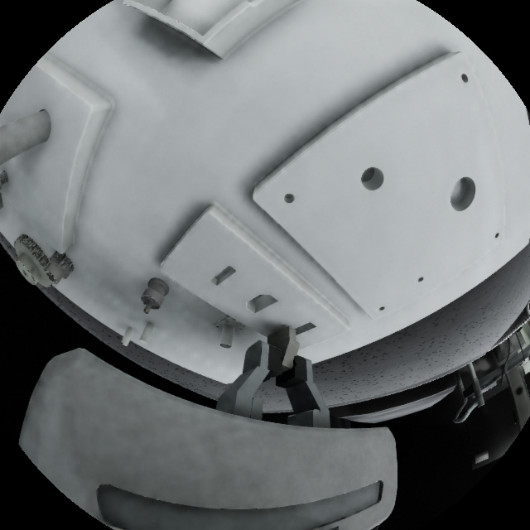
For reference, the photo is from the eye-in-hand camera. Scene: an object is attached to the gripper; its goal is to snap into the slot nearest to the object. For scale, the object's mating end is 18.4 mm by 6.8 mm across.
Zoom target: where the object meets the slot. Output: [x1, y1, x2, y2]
[220, 260, 350, 390]
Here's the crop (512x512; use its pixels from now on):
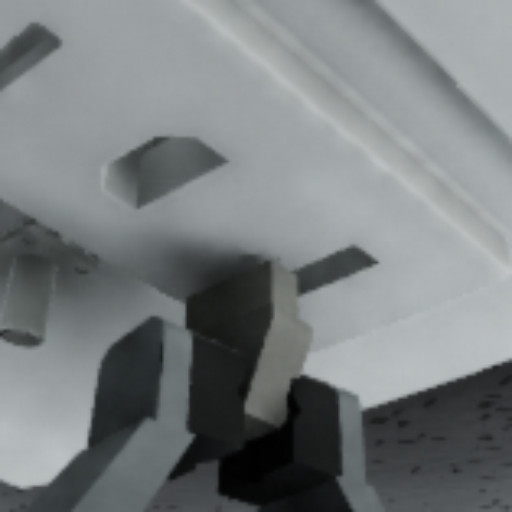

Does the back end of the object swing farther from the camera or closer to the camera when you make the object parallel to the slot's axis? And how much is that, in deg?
farther, 3°

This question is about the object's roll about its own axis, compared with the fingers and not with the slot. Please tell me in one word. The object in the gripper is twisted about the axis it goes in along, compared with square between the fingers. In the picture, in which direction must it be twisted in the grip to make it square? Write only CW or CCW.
CCW
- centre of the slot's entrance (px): [318, 275]
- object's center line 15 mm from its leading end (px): [239, 367]
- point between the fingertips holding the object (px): [233, 364]
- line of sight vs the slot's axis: 60°
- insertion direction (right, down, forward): [0.07, -0.67, 0.74]
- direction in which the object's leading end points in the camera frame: [0.07, -0.62, 0.78]
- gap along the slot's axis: 2.1 mm
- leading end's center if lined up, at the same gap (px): [319, 286]
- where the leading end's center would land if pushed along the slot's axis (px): [241, 276]
